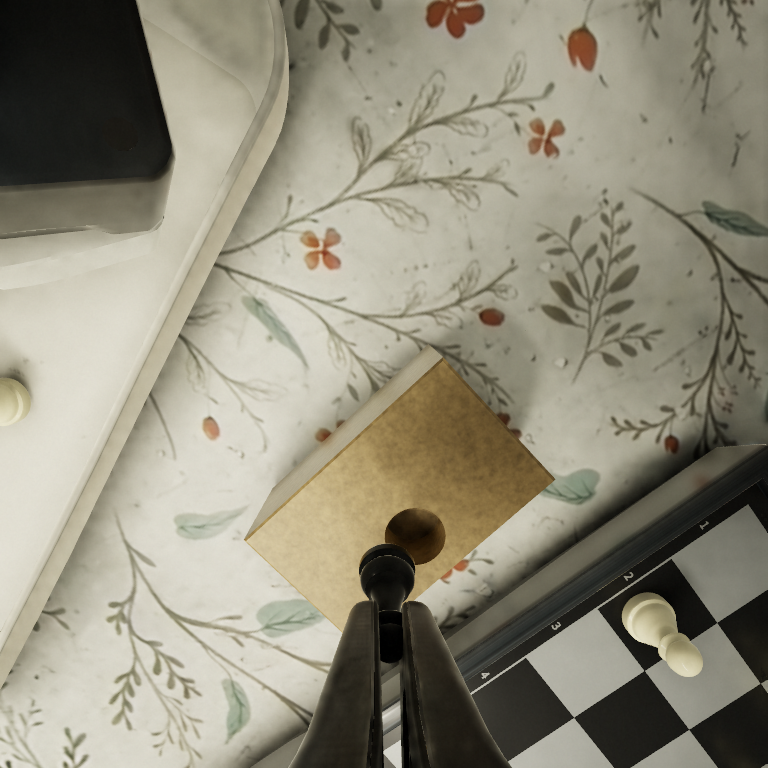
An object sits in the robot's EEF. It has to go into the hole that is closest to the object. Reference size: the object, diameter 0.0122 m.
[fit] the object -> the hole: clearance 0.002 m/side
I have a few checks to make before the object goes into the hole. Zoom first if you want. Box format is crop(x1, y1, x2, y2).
crop(220, 380, 560, 720)
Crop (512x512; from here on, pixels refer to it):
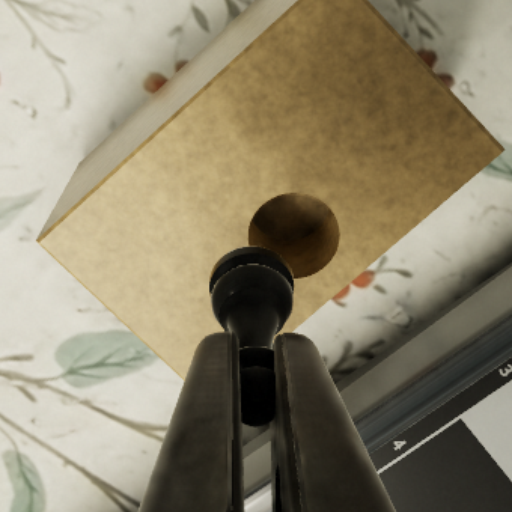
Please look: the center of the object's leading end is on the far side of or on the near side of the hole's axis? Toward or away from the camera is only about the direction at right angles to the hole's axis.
Near side
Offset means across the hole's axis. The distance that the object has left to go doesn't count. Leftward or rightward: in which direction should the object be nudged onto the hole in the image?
Rightward
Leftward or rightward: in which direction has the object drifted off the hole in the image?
Leftward
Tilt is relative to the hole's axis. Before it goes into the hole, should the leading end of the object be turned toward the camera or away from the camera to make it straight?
away
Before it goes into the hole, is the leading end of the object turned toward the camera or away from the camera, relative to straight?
toward
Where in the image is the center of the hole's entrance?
(293, 236)
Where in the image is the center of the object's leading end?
(251, 279)
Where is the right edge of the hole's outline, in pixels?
(339, 231)
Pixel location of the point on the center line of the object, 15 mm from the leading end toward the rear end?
(254, 359)
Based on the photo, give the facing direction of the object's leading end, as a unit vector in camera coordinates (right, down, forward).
[-0.02, -0.33, 0.94]
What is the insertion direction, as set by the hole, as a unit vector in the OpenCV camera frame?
[-0.01, -0.17, 0.99]
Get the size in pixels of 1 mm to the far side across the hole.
5.3
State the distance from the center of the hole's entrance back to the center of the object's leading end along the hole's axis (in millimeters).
22.4
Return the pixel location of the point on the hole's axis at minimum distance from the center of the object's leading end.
(304, 307)
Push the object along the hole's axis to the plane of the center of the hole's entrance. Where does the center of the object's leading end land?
(249, 211)
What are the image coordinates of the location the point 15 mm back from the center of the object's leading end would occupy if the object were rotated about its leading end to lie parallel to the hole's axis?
(253, 341)
